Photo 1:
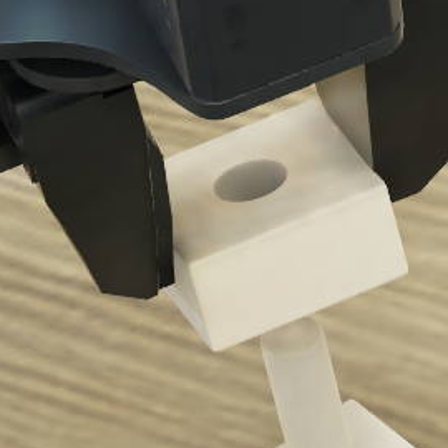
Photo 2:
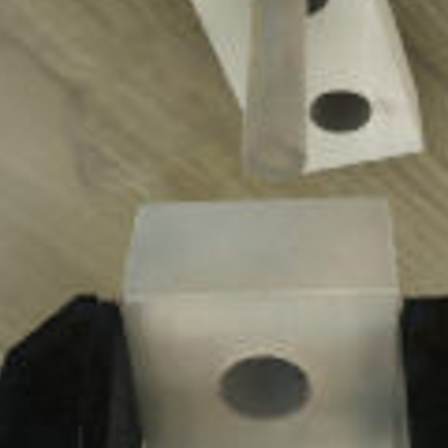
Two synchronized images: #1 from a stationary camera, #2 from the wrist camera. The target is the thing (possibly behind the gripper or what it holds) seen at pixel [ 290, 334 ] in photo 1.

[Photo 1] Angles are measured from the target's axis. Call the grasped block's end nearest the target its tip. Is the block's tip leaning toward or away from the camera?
It's leaning toward the camera.

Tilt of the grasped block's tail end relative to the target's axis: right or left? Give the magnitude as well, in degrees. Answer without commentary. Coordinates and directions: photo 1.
1.4° left

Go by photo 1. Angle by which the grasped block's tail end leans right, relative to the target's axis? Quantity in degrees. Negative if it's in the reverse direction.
-1.4

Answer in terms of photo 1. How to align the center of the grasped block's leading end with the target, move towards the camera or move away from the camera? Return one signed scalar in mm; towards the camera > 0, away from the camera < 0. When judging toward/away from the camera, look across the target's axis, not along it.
-3.9

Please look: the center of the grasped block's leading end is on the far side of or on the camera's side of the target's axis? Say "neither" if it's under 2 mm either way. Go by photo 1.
camera's side

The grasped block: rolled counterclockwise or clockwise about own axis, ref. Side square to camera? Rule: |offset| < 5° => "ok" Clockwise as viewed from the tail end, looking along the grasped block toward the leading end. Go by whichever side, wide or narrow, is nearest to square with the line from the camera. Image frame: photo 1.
counterclockwise

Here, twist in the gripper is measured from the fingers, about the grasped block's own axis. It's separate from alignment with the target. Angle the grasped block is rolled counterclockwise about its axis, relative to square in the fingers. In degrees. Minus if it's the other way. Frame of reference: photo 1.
0.9
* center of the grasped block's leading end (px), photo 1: [276, 269]
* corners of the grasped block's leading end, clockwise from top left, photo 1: [143, 265], [337, 185], [413, 273], [212, 357]
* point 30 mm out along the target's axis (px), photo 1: [250, 179]
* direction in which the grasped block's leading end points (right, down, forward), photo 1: [0.22, 0.83, 0.51]
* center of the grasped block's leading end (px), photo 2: [268, 285]
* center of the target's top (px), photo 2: [274, 162]
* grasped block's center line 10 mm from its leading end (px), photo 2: [266, 352]
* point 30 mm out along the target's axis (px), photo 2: [267, 376]
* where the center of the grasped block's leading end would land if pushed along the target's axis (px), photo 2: [271, 181]
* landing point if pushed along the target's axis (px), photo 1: [298, 352]

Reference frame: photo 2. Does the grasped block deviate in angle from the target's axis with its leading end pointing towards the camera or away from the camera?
away
